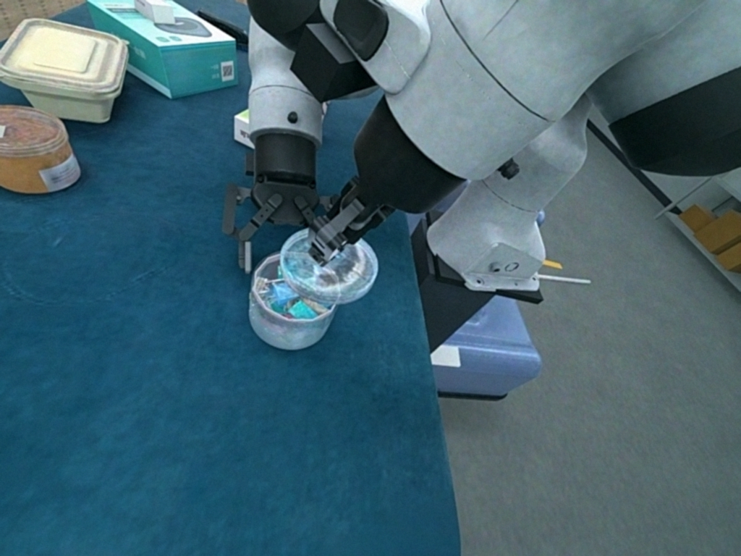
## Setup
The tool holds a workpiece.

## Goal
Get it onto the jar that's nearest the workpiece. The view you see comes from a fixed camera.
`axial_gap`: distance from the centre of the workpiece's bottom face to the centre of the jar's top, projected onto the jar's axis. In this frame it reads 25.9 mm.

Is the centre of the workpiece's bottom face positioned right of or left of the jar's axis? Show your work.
Lower end at (329,266), jar at (299,283)
Gap along the axis ≈ 25.9 mm
Pushed straight on, it lands at (324,280)
Its miss has a component of 23.0 px right
Scale that way ≈ 0.92 px/mm
Offset = 23.0 / 0.92 = 25.0 mm
So: right
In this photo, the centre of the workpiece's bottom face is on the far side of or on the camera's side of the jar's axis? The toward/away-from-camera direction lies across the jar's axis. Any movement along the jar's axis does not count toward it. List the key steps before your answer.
Lower end at (329,266), jar at (299,283)
Gap along the axis ≈ 25.9 mm
Pushed straight on, it lands at (324,280)
Its miss has a component of 10.2 px away from the camera
Scale that way ≈ 0.71 px/mm
Offset = 10.2 / 0.71 = 14.4 mm
So: far side
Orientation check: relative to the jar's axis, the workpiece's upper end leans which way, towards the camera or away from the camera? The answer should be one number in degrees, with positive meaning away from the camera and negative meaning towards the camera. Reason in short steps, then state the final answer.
If it were straight, the workpiece would be seen about 42° from end-on
It's seen about 43° from end-on
Its upper end leans 43 - 42 = 1° away from the camera, so its lower end points towards the camera
So: 1
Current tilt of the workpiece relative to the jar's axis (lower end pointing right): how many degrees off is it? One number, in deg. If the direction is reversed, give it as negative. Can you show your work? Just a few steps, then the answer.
Lower end at (329,266)
10 mm back along its center line: (330,259)
If it were straight, that would be at (331,260)
The difference has a component of 1.1 px left
At about 0.97 px/mm, that's 1.1 / 0.97 = 1.1 mm
Its upper end leans asin(1.1 / 10) = 6° that way, so its lower end points right
So: 6
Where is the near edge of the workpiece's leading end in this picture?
(318,303)
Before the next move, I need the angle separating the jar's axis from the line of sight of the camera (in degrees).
37
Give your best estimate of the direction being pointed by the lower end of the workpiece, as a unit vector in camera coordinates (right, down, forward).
[-0.22, 0.65, 0.73]
